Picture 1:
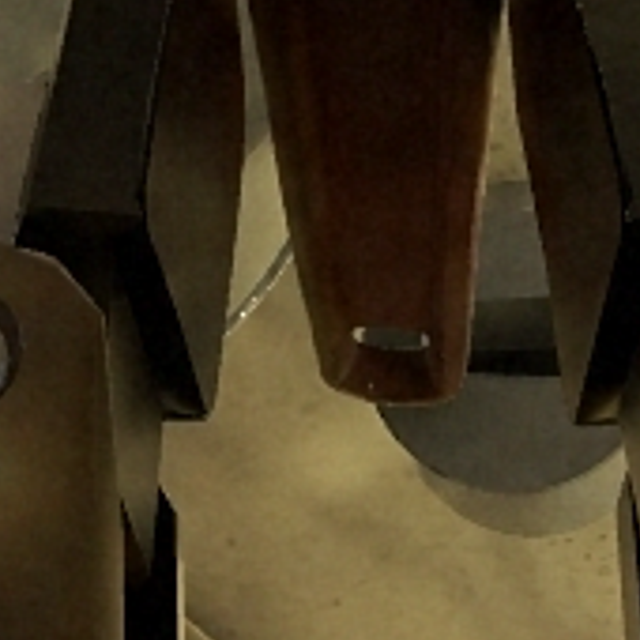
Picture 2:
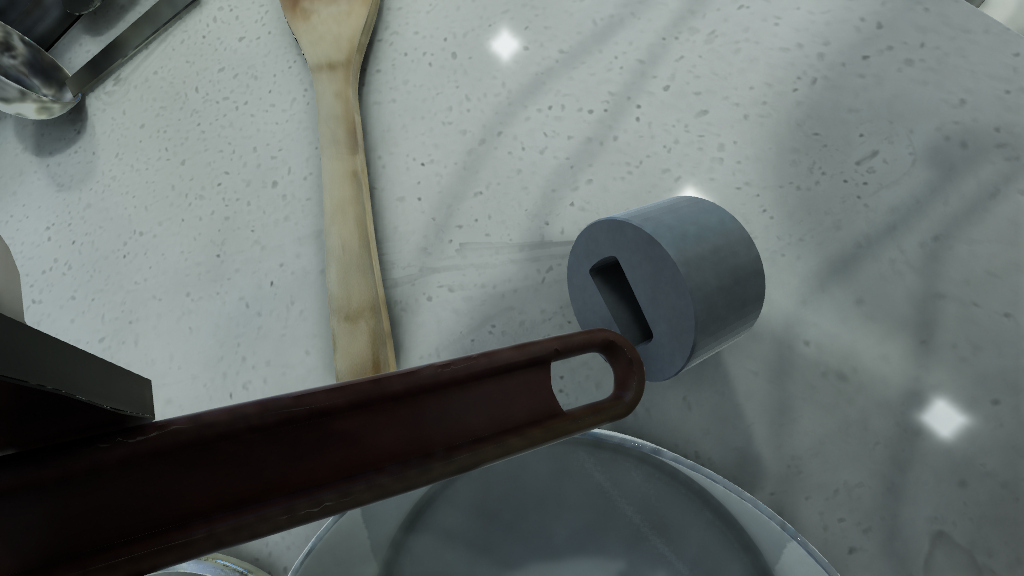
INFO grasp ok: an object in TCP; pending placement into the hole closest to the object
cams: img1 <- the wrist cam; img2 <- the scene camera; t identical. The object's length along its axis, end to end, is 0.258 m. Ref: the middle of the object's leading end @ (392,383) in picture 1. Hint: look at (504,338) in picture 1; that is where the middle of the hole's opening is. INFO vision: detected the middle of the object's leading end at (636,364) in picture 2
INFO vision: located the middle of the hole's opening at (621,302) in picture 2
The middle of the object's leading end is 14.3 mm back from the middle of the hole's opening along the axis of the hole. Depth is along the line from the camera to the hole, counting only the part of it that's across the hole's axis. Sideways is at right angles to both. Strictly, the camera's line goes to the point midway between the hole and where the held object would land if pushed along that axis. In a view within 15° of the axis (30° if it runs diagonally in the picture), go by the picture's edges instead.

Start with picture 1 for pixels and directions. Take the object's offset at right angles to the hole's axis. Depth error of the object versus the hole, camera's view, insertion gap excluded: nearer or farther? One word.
nearer

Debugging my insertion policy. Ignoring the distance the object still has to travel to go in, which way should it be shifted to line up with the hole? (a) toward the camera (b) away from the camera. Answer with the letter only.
b

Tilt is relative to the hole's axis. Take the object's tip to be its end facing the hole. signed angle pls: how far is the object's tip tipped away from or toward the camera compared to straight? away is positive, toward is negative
+4°

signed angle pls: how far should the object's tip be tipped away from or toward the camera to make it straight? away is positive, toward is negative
-4°

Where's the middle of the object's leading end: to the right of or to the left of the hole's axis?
Left

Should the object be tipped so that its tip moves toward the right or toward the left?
Its tip should move toward the right.
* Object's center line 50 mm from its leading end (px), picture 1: (388,232)
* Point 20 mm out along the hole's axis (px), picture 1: (488,288)
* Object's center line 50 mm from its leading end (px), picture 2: (423,420)
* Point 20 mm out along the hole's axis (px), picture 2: (564,326)
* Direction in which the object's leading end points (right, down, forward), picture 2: [0.89, -0.13, 0.44]
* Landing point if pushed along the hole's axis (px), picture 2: (678,342)
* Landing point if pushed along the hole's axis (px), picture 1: (410,414)
